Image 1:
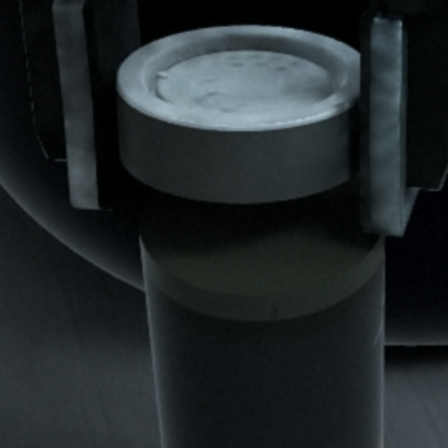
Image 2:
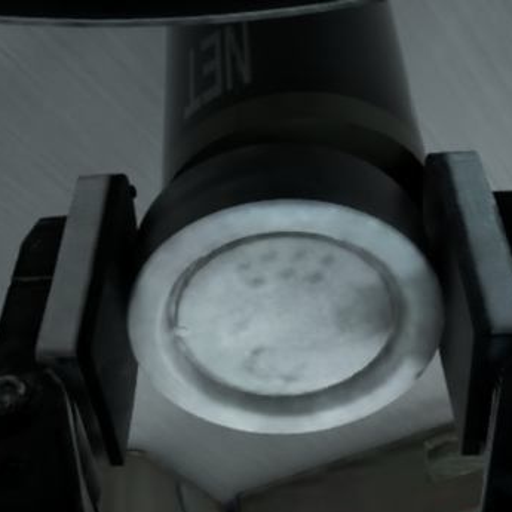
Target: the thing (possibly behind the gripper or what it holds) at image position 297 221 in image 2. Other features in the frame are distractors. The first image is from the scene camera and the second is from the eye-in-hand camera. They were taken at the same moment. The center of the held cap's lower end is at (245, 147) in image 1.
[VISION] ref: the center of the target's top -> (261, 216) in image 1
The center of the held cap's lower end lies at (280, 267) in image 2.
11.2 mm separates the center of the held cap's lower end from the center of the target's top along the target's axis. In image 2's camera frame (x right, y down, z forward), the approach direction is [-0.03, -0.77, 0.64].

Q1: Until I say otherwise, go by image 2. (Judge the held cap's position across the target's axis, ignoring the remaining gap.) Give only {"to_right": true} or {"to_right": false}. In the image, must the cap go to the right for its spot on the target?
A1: {"to_right": true}

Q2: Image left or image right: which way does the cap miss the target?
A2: Image left

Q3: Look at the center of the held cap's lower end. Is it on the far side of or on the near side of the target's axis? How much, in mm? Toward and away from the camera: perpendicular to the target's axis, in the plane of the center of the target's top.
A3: near side, 3 mm

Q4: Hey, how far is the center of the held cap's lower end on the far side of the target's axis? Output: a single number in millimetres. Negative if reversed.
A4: -3

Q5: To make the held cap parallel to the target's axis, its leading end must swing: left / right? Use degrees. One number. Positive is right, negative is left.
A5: -0.4

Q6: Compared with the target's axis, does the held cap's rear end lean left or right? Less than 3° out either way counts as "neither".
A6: neither

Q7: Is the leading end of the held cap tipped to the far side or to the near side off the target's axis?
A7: far side

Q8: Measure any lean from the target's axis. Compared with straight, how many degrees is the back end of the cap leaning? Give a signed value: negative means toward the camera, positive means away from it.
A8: -10.4°
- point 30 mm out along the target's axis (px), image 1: (251, 59)
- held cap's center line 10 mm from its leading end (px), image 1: (244, 89)
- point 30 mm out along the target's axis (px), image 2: (312, 395)
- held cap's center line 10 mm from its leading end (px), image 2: (283, 316)
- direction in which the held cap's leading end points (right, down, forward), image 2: [-0.01, -0.65, 0.76]
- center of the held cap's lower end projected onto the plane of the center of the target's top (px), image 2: (276, 207)
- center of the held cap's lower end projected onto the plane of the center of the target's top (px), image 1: (249, 203)
